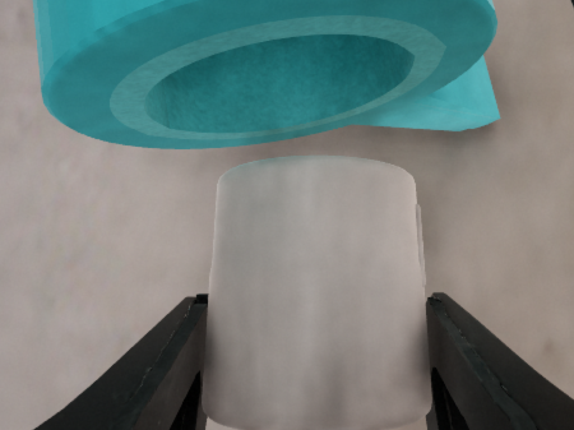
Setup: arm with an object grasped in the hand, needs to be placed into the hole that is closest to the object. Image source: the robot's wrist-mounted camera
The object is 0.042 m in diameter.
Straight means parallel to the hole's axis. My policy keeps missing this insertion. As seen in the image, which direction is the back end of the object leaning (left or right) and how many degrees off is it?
Left, 11 degrees
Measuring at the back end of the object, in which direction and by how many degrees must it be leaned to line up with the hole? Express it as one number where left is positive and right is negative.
-11°
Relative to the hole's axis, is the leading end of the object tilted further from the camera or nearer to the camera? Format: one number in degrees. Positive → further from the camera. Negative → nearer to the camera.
8
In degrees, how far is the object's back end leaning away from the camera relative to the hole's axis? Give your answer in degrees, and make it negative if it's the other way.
-8
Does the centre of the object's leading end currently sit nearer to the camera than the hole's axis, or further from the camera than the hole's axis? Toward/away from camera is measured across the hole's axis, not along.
Further
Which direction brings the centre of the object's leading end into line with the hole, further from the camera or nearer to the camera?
Nearer
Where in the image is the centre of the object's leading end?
[316, 183]
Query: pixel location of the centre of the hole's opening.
[282, 95]
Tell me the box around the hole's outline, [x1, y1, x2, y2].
[144, 34, 414, 133]
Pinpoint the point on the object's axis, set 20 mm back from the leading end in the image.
[316, 279]
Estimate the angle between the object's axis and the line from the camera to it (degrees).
76
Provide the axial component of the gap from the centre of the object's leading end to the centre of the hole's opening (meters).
0.0136
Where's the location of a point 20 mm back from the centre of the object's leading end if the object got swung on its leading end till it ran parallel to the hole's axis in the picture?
[334, 277]
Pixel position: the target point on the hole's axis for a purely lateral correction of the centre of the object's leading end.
[296, 171]
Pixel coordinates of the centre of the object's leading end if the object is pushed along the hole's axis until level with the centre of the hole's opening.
[304, 122]
